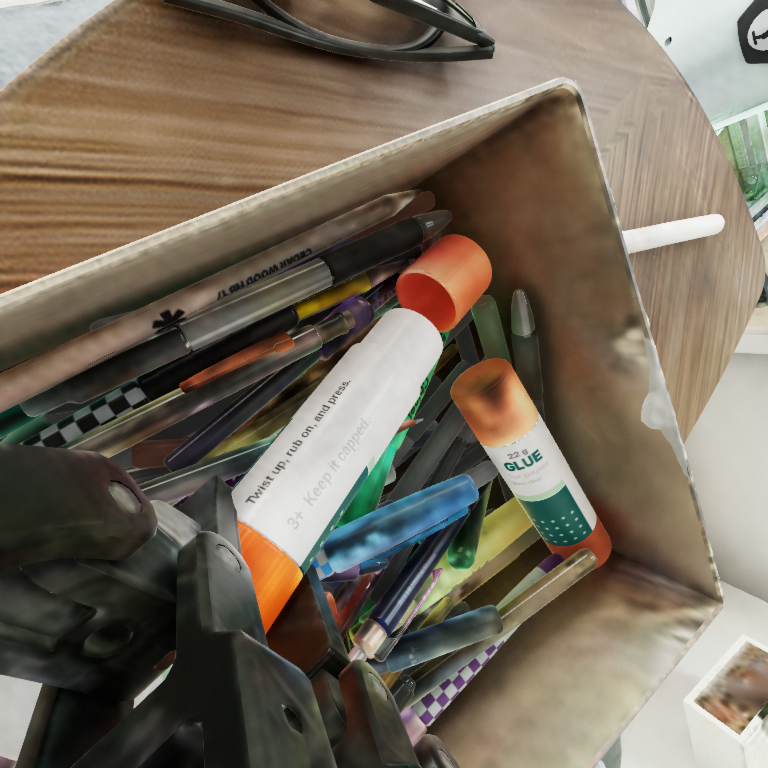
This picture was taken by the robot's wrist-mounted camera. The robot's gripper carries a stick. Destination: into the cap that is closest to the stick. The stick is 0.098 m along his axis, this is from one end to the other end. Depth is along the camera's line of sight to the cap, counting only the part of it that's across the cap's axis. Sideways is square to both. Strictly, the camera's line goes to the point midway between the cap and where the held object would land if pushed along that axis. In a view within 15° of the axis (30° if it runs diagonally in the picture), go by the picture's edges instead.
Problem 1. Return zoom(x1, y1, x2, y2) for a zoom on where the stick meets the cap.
zoom(170, 200, 600, 630)
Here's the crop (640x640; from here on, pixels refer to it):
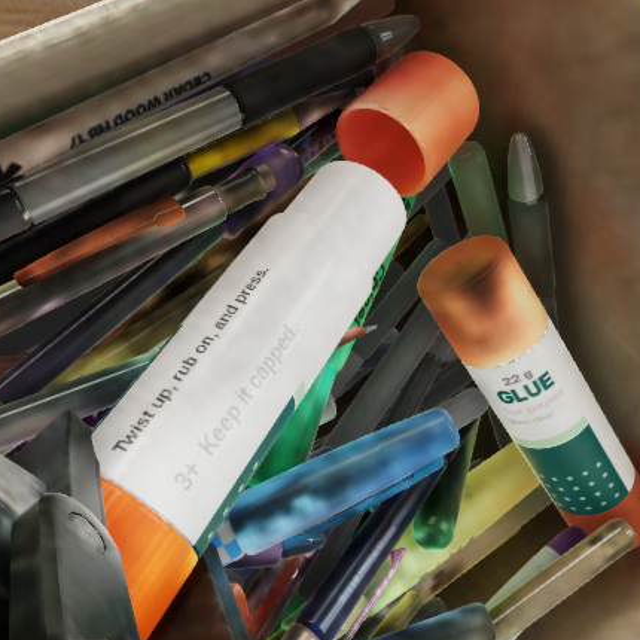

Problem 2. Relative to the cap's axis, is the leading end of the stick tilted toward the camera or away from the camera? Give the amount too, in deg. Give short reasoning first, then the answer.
If it were straight, the stick would be seen about 55° from end-on
It's seen about 50° from end-on
Its tail end leans 55 - 50 = 5° toward the camera, so its leading end points away from the camera
Final answer: away, 5°

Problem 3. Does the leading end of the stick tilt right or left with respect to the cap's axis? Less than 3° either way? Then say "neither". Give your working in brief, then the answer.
Leading end at (358, 203)
50 mm back along its center line: (234, 371)
If it were straight, that would be at (211, 363)
The difference has a component of 22.2 px right
At about 5.33 px/mm, that's 22.2 / 5.33 = 4.2 mm
Its tail end leans asin(4.2 / 50) = 5° that way, so its leading end points left
Final answer: left

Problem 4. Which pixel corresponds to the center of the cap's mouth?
(381, 152)

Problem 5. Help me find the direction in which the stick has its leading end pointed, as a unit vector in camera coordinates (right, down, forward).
[0.49, -0.68, 0.54]

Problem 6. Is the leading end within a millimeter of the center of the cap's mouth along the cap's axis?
no
